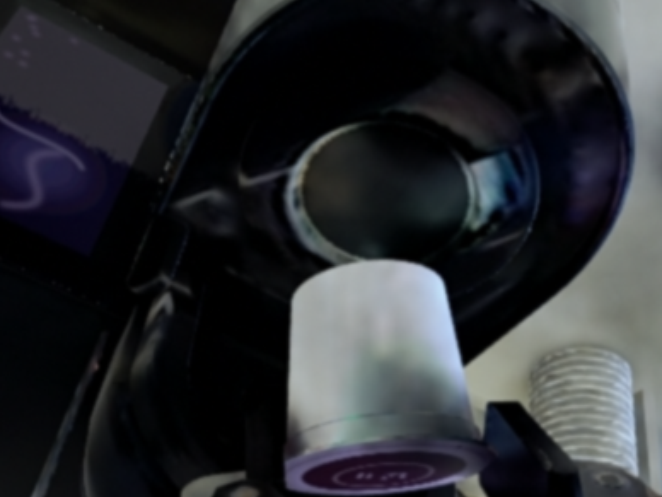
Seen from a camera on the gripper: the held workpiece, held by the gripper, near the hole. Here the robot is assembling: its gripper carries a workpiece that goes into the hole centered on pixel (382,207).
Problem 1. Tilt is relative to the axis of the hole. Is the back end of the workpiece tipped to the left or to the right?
right
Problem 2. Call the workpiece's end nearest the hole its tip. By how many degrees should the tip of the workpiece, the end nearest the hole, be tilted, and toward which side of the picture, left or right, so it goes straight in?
14° to the right
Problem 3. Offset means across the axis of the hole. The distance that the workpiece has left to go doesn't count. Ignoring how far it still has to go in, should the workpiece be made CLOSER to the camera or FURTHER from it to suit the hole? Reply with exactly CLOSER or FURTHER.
FURTHER
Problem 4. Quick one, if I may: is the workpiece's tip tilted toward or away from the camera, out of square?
Toward
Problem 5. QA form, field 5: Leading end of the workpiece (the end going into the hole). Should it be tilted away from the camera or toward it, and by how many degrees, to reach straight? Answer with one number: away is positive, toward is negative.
16°
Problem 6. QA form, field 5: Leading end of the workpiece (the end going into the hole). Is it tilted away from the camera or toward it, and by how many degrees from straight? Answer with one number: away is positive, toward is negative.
-16°
